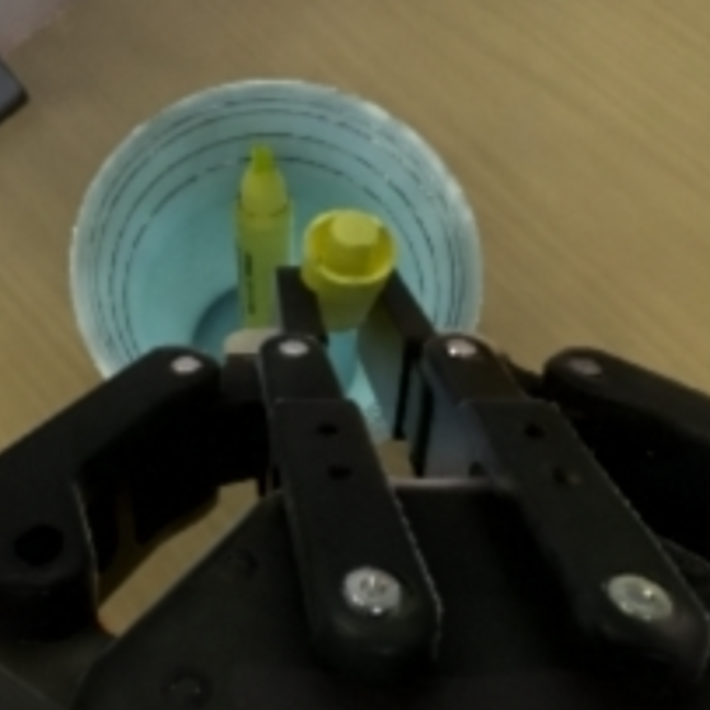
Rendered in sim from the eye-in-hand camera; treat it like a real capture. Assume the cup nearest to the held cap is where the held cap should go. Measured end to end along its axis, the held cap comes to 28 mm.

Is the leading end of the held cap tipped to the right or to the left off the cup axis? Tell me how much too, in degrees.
2° left
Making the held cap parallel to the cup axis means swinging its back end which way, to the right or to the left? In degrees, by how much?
2° left
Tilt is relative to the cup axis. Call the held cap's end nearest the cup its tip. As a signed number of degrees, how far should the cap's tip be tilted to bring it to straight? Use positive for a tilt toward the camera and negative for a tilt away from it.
-16°
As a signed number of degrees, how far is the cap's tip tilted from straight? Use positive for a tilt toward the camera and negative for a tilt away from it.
+16°
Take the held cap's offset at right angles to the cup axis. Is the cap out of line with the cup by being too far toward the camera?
Yes
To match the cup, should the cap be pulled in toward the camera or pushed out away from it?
Pushed out
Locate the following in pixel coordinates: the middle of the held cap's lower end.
(334,304)
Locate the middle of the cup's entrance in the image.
(269,256)
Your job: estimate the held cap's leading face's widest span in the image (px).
67
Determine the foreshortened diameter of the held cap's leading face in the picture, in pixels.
55
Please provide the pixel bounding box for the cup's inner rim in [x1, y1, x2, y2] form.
[80, 87, 469, 453]
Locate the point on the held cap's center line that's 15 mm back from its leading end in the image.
(344,266)
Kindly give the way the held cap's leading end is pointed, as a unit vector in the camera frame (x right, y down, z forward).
[0.01, 0.56, 0.83]
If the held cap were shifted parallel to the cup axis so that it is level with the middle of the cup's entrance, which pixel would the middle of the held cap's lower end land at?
(332,308)
